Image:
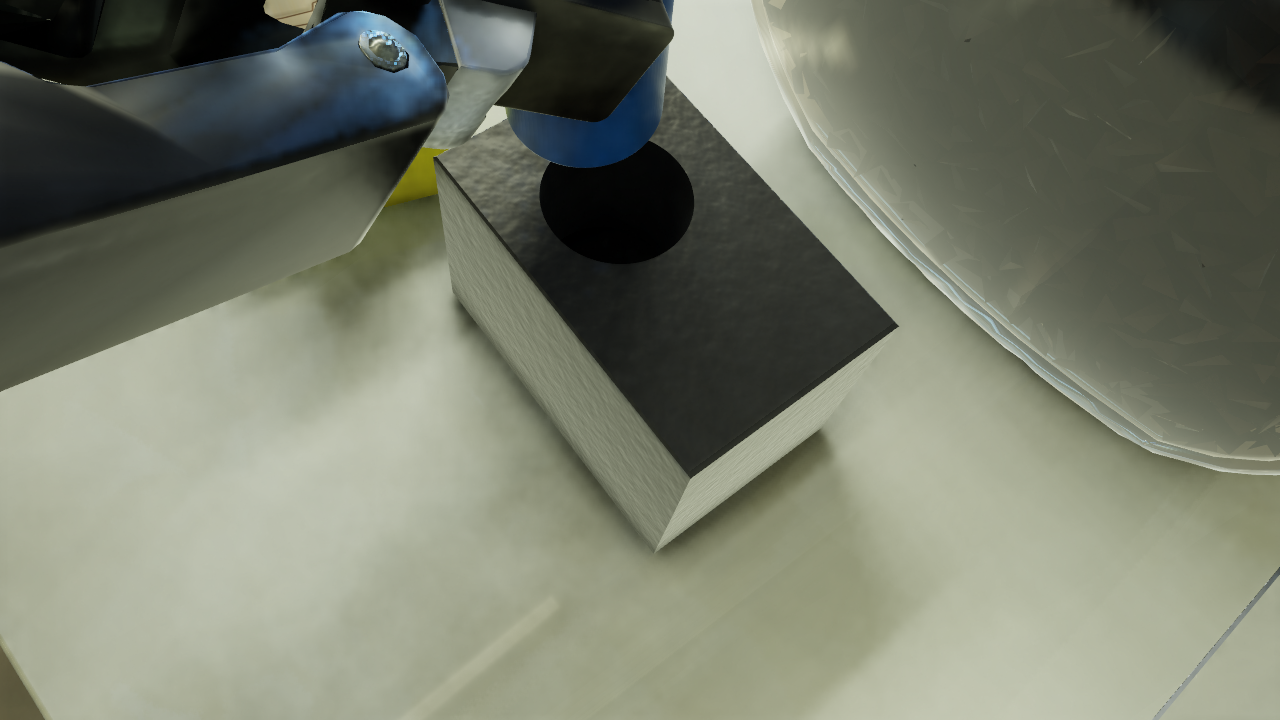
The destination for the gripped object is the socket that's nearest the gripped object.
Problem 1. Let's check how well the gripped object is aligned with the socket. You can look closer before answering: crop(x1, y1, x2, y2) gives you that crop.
crop(390, 0, 780, 390)
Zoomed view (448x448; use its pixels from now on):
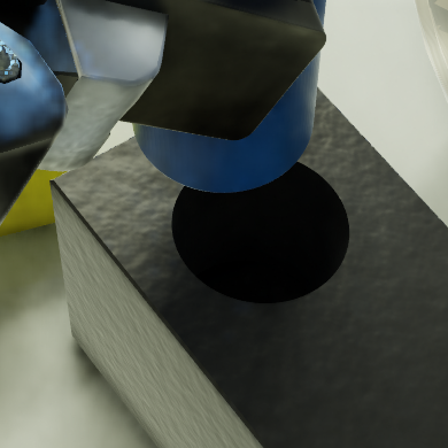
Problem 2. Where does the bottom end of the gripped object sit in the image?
(223, 117)
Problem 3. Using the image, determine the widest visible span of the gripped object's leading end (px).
181 px
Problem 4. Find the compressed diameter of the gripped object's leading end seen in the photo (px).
149 px
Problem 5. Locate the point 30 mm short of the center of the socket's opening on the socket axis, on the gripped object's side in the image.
(278, 110)
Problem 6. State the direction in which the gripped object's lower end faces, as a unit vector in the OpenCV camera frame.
[-0.04, 0.38, 0.92]
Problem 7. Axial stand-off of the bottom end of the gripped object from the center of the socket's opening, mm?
18 mm
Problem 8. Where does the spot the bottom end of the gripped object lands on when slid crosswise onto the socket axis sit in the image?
(270, 161)
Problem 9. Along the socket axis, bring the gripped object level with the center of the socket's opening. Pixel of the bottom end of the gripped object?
(217, 184)
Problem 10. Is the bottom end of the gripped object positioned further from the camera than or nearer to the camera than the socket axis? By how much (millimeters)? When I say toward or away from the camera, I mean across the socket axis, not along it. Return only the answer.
Further, 8 mm
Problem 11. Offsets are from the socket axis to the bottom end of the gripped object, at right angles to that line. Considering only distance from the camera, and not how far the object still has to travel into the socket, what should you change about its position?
Move it closer to the camera
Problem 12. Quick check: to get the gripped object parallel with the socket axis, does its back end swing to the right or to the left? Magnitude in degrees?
Right, 3°
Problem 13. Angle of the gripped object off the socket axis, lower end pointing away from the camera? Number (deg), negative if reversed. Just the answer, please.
+3
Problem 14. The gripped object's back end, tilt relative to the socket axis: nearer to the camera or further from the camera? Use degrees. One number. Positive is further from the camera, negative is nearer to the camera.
-3
